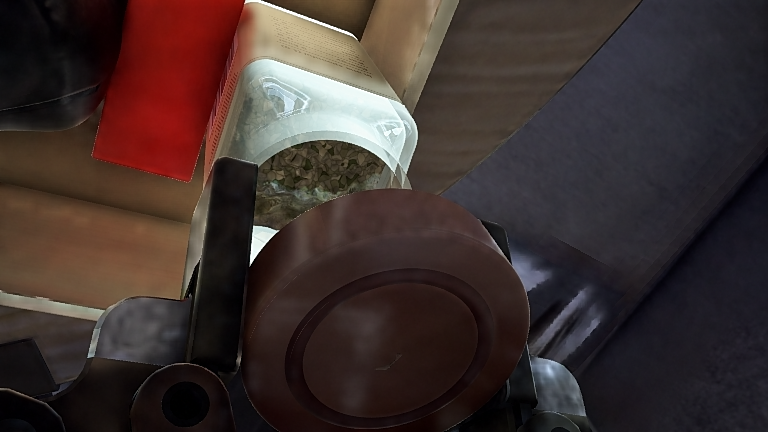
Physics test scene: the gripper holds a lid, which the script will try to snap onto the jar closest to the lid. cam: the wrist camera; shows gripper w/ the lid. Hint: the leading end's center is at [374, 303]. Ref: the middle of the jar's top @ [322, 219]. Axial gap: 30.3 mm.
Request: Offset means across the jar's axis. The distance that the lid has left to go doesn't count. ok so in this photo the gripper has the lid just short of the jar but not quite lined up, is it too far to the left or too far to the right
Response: too far to the right

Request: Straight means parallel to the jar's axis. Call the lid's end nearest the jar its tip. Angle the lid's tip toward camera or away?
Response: away

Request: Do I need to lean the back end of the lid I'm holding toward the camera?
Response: Yes.

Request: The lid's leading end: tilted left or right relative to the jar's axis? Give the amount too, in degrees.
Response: 0°
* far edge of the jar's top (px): [345, 294]
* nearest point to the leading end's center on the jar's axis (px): [345, 307]
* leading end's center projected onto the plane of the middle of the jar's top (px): [345, 217]
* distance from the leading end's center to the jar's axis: 4.8 mm
